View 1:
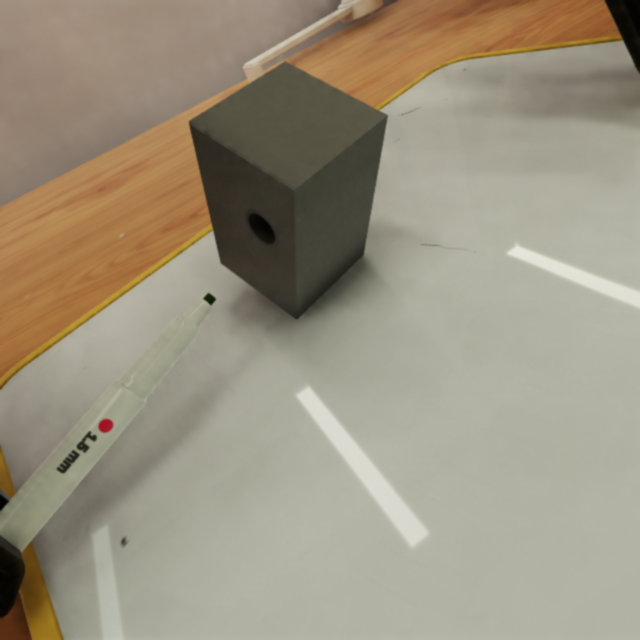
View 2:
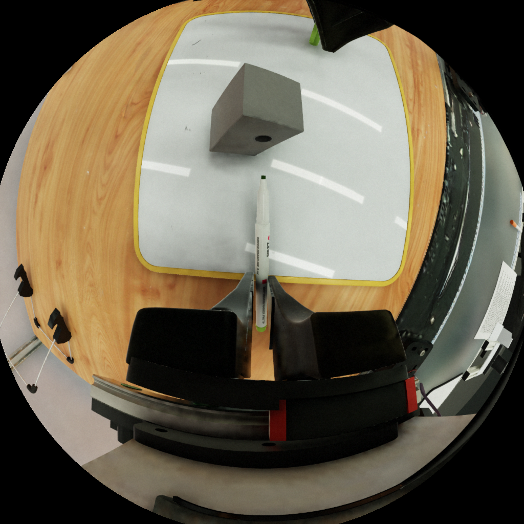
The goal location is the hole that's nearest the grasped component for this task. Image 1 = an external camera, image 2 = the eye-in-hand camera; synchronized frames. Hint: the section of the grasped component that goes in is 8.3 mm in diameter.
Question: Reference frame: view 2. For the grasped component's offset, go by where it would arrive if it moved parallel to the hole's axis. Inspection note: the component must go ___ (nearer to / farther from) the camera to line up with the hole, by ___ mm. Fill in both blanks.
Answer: Nearer to, 6.3 mm

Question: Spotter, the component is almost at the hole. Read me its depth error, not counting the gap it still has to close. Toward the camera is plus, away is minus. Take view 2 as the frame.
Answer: -6.3 mm

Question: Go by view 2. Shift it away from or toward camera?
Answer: Toward

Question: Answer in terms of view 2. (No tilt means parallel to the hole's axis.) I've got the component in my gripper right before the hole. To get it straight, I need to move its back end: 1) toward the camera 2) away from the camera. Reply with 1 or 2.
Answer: 1

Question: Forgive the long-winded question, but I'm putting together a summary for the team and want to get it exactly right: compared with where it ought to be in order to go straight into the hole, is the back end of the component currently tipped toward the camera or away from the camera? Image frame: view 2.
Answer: Away

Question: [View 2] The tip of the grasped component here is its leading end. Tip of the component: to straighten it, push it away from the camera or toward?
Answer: Away
